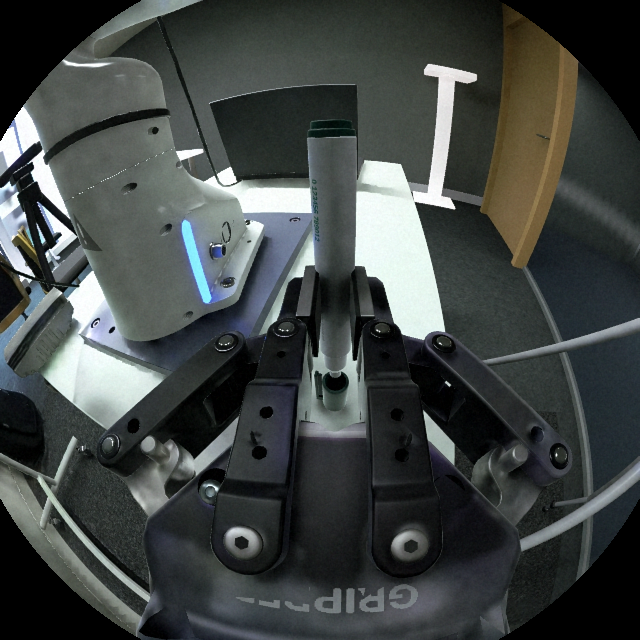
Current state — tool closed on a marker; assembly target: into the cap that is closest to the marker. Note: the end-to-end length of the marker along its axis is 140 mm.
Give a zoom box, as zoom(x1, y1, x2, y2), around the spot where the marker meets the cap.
zoom(300, 320, 400, 420)
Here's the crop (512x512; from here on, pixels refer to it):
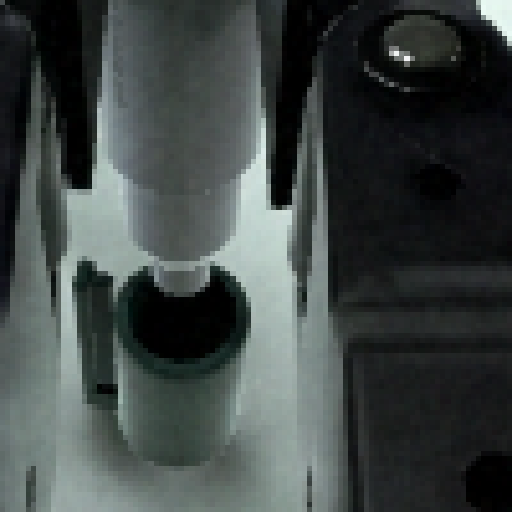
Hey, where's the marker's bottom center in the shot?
(180, 291)
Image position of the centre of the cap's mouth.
(182, 313)
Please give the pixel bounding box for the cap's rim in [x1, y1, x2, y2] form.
[127, 266, 237, 362]
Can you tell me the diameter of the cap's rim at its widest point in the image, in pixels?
110
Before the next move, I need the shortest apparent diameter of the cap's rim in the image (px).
95
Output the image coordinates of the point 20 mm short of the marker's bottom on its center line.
(181, 192)
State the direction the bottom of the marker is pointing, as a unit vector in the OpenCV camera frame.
[0.04, 0.74, 0.67]
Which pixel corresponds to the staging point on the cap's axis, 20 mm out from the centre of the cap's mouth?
(183, 229)
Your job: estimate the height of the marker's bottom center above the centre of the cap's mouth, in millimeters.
2.0
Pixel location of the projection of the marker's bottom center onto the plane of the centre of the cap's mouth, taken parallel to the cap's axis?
(180, 299)
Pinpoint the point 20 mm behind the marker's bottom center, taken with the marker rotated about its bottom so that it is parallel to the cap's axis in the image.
(181, 205)
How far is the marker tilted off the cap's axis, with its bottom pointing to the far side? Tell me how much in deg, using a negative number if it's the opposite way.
-5
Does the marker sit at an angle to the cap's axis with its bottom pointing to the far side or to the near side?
Near side
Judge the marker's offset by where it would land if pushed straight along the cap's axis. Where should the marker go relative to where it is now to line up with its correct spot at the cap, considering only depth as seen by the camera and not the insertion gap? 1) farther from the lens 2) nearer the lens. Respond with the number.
2
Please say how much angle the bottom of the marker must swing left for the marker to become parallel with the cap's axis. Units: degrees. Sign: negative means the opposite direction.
0
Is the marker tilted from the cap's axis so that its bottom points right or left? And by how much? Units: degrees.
0°
